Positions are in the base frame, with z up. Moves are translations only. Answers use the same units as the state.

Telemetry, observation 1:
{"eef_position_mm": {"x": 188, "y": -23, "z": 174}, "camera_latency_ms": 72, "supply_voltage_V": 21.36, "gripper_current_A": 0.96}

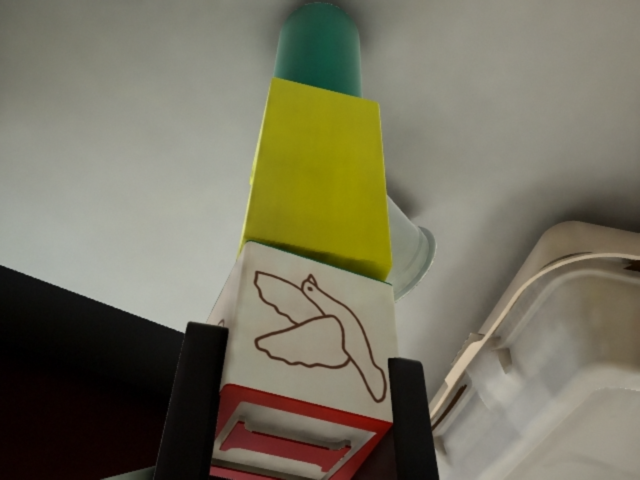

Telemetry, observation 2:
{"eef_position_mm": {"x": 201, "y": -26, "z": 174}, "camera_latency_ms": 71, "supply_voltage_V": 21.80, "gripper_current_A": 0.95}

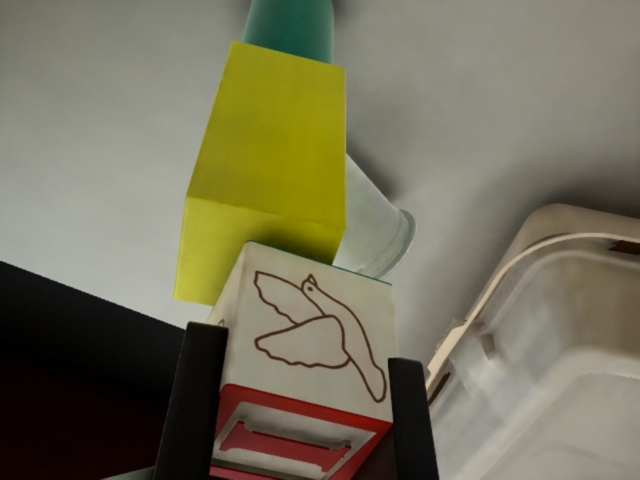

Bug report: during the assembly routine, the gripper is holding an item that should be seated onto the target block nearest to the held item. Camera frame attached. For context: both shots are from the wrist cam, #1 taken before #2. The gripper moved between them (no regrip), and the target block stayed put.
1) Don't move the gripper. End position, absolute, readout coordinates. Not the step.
{"x": 201, "y": -26, "z": 174}
